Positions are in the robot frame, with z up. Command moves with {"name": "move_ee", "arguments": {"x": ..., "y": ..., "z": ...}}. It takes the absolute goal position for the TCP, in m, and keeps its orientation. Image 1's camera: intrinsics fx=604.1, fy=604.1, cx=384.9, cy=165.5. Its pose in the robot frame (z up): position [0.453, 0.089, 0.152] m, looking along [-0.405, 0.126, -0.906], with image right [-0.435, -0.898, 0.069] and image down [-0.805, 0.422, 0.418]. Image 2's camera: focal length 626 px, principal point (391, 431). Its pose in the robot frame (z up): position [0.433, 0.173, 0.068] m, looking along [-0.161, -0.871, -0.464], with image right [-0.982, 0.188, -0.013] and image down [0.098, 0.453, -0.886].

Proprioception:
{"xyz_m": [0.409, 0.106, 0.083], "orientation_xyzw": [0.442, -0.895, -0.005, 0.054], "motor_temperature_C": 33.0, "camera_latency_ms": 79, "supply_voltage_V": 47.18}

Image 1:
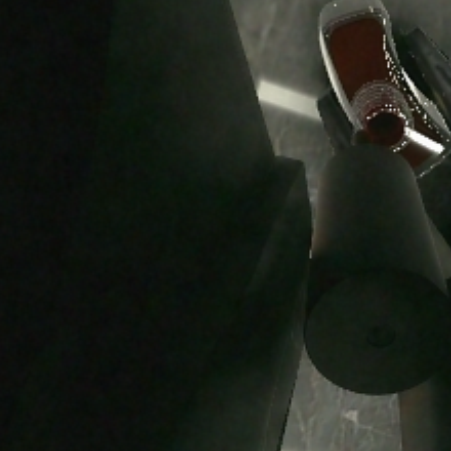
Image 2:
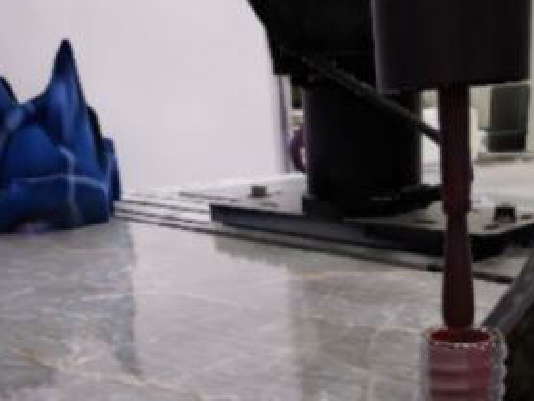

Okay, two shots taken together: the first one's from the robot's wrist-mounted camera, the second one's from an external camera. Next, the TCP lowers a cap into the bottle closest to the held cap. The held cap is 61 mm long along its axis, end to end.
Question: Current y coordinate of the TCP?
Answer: 0.106 m

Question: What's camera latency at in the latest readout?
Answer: 79 ms

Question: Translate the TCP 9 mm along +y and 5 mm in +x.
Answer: {"name": "move_ee", "arguments": {"x": 0.414, "y": 0.115, "z": 0.083}}
